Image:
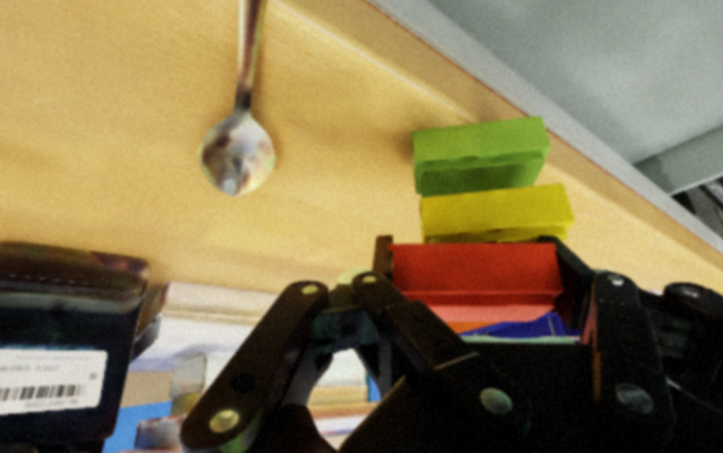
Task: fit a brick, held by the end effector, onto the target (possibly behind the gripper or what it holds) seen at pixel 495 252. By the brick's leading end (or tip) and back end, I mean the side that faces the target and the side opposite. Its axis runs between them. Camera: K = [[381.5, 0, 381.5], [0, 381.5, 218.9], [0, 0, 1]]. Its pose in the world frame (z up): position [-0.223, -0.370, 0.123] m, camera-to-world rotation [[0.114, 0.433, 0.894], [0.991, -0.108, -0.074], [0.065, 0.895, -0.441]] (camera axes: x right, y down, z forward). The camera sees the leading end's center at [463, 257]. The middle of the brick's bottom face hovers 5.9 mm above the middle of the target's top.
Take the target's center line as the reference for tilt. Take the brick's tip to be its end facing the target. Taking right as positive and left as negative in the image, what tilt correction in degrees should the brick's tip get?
-3°
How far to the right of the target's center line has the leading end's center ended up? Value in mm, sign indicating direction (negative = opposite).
-13.5
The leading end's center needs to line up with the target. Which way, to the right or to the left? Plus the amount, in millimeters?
13.5 mm right
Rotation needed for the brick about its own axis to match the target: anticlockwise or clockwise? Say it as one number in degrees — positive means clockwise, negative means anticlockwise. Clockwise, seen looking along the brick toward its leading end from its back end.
-5
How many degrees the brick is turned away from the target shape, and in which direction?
5° clockwise
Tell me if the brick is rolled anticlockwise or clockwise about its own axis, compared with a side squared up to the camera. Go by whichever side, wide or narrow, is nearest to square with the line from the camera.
Clockwise
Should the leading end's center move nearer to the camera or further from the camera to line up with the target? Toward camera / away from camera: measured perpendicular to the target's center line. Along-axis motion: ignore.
Further
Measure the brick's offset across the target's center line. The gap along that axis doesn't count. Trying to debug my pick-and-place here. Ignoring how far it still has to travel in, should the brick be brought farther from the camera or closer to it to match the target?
Farther
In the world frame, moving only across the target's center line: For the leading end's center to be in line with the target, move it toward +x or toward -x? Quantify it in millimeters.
14.1 mm +x
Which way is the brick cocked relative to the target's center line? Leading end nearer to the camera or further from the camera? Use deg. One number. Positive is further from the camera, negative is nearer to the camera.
1
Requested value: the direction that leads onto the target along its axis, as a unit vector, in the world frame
[0.00, 0.00, -1.00]
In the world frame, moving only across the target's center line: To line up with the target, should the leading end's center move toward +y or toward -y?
+y
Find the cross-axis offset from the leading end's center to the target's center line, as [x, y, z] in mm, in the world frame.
[14.1, 16.2, 0.0]
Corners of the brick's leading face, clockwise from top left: [388, 243], [554, 242], [527, 269], [387, 270]
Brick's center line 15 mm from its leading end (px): [467, 292]
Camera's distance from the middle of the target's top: 18.2 cm
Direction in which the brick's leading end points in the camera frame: [0.00, -0.89, 0.45]
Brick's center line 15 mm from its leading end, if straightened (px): [469, 292]
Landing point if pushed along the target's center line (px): [461, 244]
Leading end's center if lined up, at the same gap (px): [497, 264]
